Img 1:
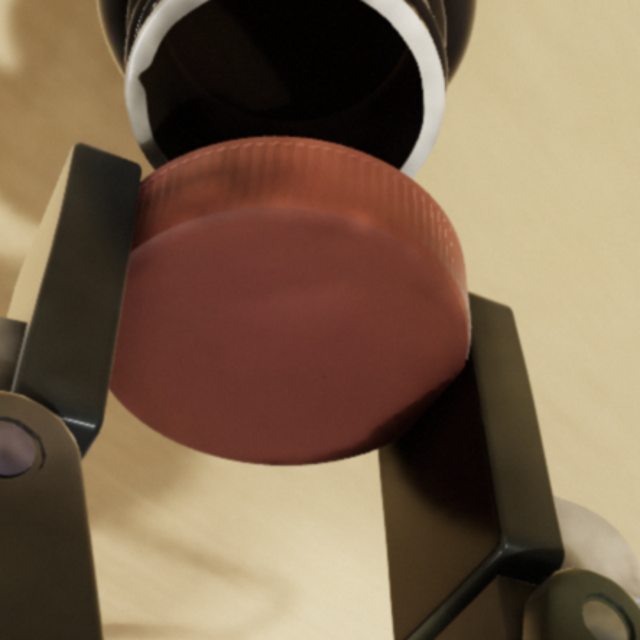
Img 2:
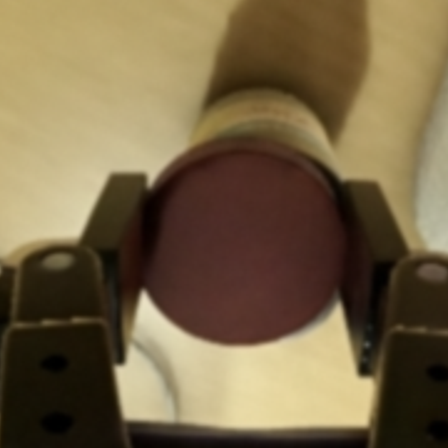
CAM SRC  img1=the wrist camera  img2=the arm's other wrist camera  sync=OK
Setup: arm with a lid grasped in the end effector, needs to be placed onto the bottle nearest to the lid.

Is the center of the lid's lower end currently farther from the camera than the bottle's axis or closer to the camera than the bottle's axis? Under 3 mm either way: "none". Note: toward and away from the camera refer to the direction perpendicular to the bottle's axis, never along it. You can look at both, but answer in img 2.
Closer
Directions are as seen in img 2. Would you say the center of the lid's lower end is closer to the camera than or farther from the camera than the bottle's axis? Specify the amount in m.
Closer, 0.0162 m
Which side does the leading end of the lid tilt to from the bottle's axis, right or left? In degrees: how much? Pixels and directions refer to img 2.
0°
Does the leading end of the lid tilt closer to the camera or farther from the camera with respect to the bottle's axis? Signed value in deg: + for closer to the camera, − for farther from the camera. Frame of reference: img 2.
-3
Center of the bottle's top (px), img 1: (286, 106)
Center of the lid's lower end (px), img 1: (284, 282)
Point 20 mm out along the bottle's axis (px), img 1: (283, 218)
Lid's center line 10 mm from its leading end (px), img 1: (280, 347)
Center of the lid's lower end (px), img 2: (240, 234)
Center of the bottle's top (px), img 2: (270, 279)
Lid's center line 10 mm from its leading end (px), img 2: (240, 254)
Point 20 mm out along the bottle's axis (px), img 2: (274, 328)
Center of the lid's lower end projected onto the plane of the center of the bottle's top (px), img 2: (240, 215)
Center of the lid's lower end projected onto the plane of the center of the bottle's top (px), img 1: (285, 230)
